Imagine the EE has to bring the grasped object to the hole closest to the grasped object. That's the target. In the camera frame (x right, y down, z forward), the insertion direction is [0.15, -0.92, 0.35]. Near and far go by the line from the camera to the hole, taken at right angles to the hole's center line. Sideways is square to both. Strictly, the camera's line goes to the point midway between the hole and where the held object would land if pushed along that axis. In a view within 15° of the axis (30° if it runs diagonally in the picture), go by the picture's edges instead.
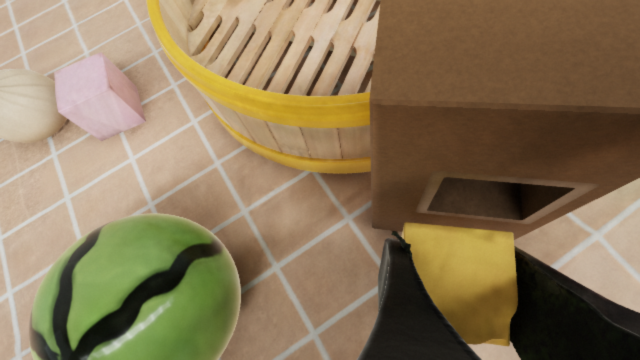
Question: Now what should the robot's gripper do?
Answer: Tilt the grasped object's rear end 4° toward the camera, pivoting on its leading end. Turn it 2° clockwise, as seen from its rear end. Move the grasped object 13.3 mm right and 8.4 mm toward the camera. Then guide it straight in.

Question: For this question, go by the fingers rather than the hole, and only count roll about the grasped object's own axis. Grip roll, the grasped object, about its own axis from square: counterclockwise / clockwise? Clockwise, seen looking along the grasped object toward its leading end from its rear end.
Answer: counterclockwise

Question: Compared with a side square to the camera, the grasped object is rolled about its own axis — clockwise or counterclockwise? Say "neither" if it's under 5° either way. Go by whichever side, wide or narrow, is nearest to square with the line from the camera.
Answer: clockwise

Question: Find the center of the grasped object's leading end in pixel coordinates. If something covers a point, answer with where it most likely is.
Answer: (448, 234)

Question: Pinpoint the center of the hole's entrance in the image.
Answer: (488, 201)

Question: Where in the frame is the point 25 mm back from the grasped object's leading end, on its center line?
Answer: (447, 304)

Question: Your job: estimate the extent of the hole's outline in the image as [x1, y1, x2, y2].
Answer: [426, 177, 577, 220]

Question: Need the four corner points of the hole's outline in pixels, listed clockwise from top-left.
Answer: (444, 177), (577, 187), (522, 220), (426, 210)

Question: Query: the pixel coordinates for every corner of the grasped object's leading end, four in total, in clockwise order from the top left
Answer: (404, 221), (514, 231), (484, 245), (401, 236)

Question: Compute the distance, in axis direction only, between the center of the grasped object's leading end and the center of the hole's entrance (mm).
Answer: 10.7 mm

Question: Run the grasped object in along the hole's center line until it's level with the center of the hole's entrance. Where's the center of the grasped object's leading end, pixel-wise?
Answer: (448, 207)

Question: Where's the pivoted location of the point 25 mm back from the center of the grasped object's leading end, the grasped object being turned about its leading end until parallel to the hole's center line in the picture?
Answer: (447, 304)

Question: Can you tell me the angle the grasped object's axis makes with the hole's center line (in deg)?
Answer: 4°
